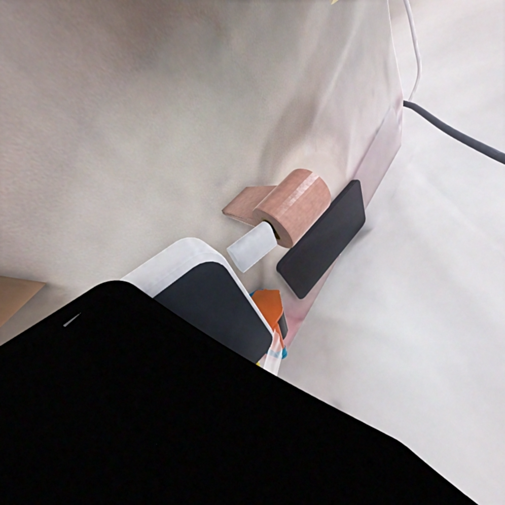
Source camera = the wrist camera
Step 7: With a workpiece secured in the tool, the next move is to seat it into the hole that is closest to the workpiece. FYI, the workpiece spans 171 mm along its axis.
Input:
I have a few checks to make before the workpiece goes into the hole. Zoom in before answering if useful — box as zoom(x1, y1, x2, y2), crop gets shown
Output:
zoom(170, 150, 330, 310)
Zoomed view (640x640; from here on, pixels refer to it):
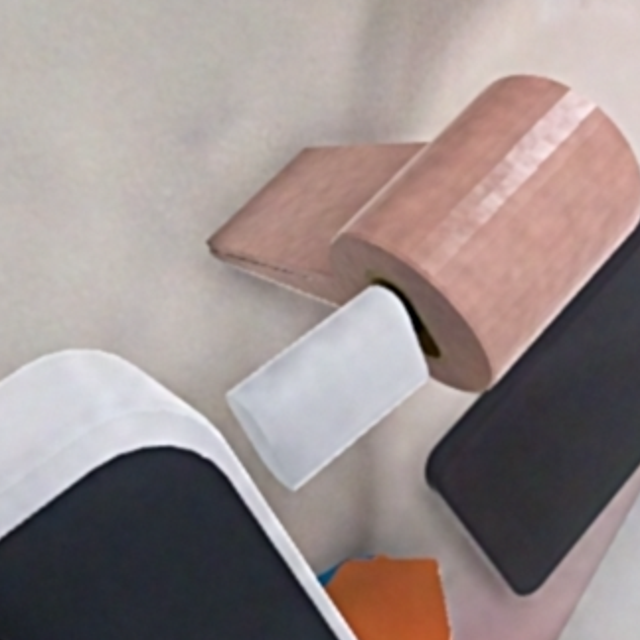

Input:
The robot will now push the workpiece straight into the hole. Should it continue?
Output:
Not yet. Tilt the workpiece's tail end 7° to the right and 7° further from the camera, pivoting on its leading end. Move the workpiece 1 mm to the left and 8 mm further from the camera. Then slide it straight in.

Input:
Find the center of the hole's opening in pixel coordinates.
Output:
(406, 319)

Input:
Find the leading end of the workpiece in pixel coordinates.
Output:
(398, 334)

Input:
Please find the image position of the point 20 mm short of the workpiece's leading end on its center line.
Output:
(273, 436)

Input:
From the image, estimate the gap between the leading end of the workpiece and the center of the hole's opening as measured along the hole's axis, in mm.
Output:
5

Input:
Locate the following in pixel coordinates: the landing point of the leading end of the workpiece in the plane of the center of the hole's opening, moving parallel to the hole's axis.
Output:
(425, 307)

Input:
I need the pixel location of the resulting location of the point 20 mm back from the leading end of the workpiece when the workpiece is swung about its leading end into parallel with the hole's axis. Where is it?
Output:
(285, 454)

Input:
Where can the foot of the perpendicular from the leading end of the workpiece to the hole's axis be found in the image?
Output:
(382, 344)
